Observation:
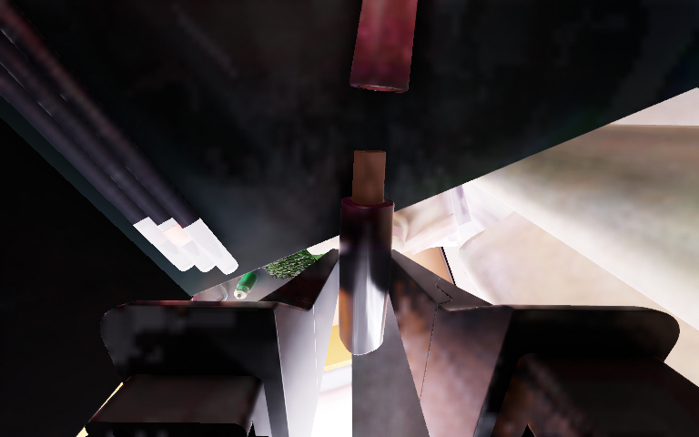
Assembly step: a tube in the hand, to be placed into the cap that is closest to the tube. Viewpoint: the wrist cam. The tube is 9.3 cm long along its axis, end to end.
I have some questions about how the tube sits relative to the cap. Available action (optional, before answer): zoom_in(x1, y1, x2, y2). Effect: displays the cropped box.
zoom_in(280, 50, 480, 250)
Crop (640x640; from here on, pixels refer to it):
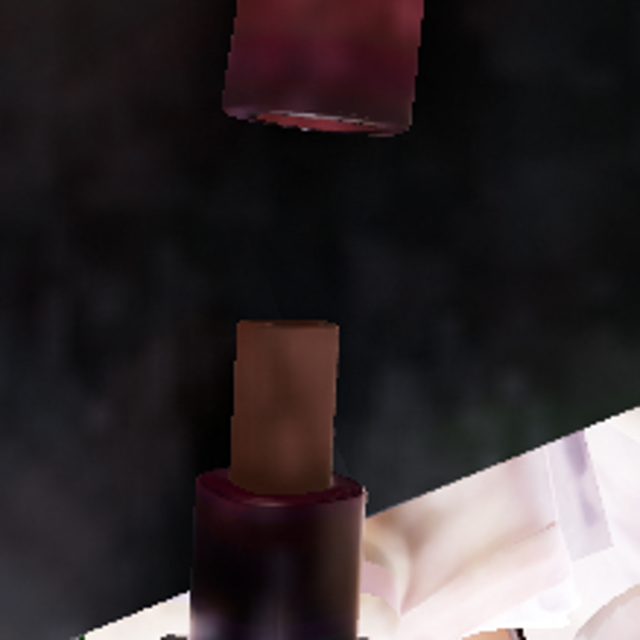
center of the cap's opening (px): [314, 123]
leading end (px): [287, 321]
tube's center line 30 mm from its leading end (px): [276, 561]
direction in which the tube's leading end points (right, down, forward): [0.02, -0.93, -0.36]
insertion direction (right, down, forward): [0.10, -0.89, -0.44]
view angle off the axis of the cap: 85 degrees
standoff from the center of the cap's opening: 19.9 mm
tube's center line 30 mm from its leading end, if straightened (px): [255, 551]
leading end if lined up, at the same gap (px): [286, 321]
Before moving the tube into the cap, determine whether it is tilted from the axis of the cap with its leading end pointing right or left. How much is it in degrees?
left, 5 degrees
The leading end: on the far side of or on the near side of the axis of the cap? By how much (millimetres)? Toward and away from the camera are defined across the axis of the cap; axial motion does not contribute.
Can't tell exactly from this view: somewhere between 9.0 mm to the near side and 5.0 mm to the far side. I'd look again from closer, or from another side.
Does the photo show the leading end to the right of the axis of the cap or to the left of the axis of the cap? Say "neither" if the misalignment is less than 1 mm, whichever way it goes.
neither
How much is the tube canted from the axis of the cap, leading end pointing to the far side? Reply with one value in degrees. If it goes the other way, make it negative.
+5
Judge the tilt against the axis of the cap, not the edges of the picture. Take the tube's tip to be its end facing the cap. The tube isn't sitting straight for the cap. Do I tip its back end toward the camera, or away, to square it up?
Away
